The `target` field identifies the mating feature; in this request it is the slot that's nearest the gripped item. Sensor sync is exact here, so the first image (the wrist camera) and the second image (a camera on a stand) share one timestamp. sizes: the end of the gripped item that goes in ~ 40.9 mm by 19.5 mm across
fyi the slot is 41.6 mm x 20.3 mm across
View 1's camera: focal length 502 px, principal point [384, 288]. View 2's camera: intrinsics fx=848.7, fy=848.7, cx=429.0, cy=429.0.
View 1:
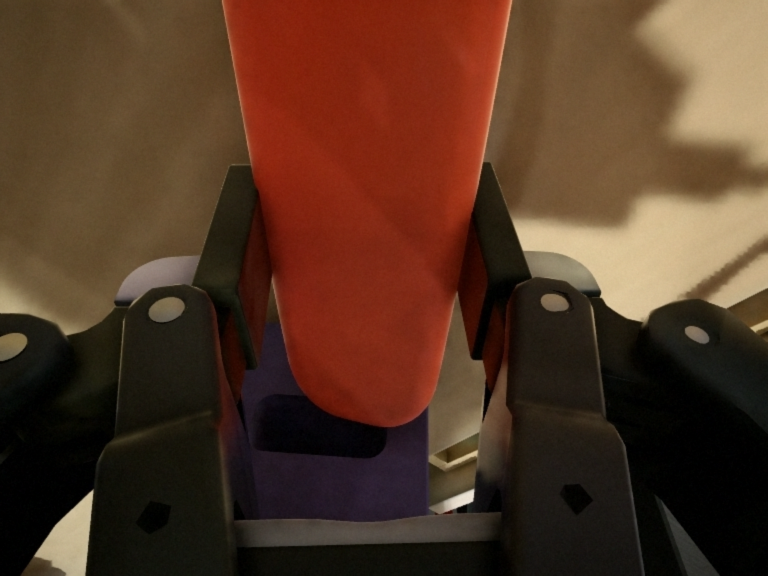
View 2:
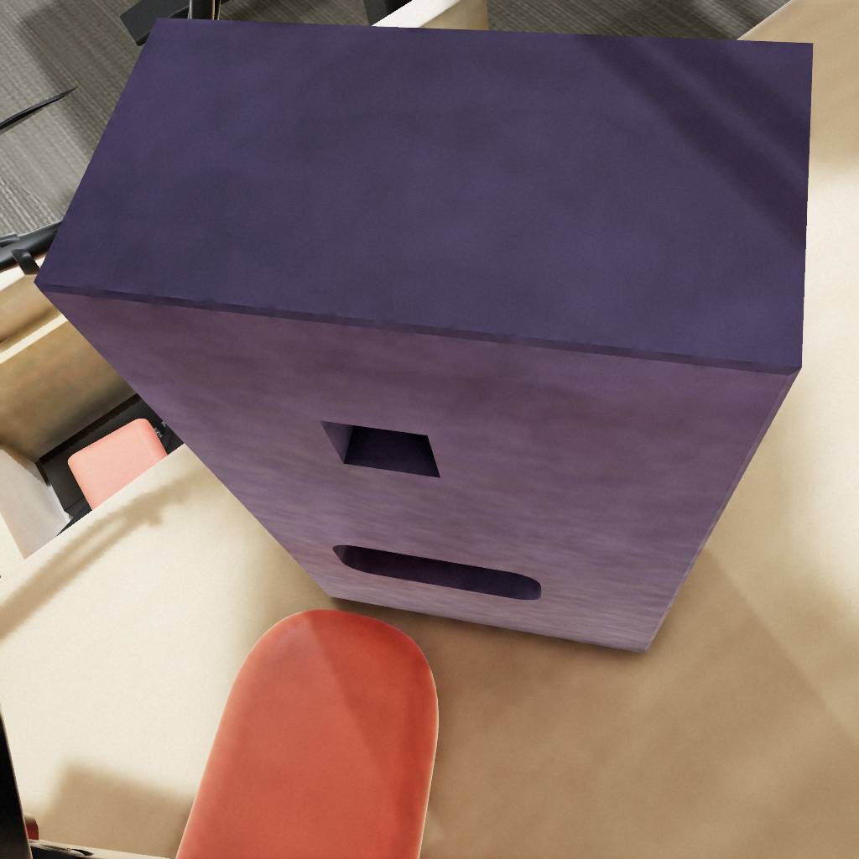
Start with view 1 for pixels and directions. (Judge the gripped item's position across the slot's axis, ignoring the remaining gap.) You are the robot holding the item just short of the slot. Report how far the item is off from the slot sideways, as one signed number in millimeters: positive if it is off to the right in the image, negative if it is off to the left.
+14.2 mm

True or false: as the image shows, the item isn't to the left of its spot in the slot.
True

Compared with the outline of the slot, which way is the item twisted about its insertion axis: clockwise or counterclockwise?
It's twisted clockwise.

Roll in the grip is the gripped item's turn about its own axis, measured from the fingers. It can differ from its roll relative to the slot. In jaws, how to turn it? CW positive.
-17°

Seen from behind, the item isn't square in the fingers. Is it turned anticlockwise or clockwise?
clockwise
